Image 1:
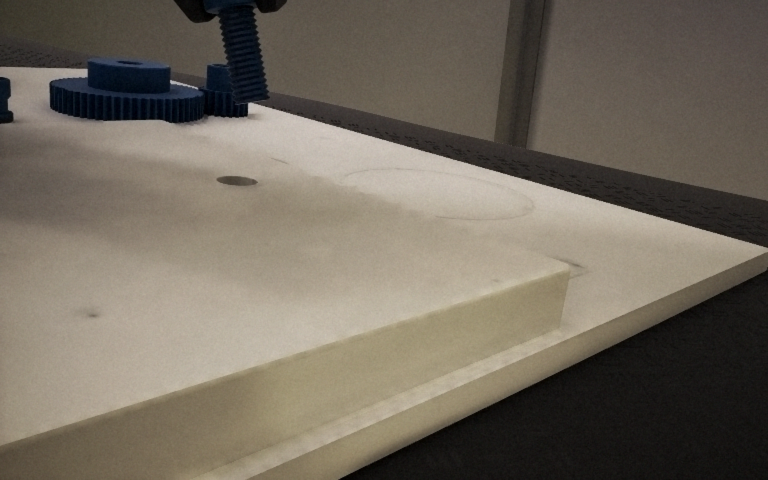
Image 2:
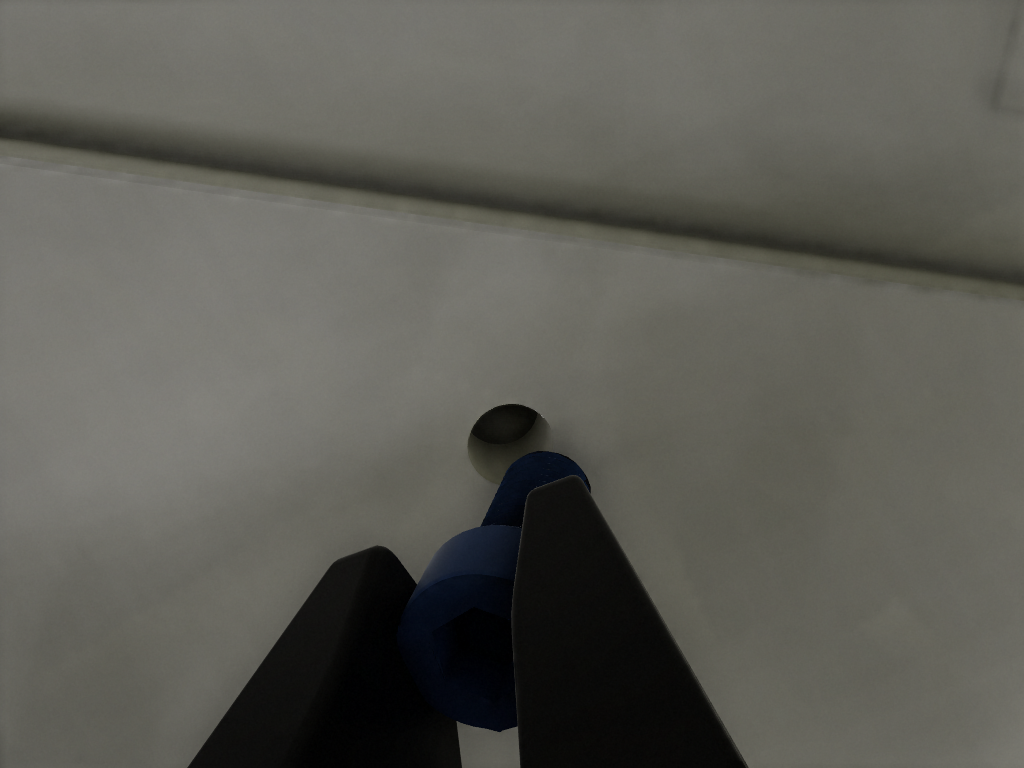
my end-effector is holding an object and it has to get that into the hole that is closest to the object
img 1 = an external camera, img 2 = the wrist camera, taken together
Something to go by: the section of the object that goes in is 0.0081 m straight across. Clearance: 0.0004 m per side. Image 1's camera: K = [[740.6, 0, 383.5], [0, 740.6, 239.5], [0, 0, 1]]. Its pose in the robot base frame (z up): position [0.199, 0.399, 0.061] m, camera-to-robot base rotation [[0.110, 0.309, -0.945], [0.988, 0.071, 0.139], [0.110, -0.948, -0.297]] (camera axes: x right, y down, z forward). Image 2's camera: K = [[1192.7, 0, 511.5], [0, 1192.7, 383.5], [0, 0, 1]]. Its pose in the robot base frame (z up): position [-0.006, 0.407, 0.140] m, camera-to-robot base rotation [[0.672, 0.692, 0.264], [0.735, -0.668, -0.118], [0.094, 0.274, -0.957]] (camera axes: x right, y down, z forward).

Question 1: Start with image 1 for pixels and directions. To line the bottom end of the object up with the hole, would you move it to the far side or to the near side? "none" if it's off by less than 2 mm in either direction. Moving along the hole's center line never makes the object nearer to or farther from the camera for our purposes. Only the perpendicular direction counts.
none
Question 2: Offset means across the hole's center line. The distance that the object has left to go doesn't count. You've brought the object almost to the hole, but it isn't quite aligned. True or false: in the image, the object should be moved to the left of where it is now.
True
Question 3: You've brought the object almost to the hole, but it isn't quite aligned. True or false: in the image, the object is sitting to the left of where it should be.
False
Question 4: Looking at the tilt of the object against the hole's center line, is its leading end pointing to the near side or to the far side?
near side
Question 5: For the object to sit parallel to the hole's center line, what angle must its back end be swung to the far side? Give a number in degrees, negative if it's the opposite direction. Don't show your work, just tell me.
-9
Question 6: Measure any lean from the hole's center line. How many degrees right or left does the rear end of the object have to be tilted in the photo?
14° right.
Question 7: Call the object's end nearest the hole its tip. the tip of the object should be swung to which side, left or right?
left
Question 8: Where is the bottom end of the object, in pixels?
[252, 102]
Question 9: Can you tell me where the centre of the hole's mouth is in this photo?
[237, 180]
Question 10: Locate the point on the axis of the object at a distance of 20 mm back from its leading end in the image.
[235, 8]
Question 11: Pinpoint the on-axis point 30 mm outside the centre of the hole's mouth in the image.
[244, 44]
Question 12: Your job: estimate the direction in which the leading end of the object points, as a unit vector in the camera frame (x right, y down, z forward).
[0.15, 0.97, 0.18]
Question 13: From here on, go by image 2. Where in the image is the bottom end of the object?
[546, 489]
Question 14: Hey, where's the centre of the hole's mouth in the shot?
[510, 445]
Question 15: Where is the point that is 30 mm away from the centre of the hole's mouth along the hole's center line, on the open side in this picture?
[545, 563]
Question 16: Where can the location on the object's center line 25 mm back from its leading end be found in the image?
[492, 631]
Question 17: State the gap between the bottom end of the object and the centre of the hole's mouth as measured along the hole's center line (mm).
18 mm
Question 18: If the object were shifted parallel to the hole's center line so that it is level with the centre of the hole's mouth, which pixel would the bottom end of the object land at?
[526, 429]
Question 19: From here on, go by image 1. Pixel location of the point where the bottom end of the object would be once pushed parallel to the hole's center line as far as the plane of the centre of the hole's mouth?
[247, 181]
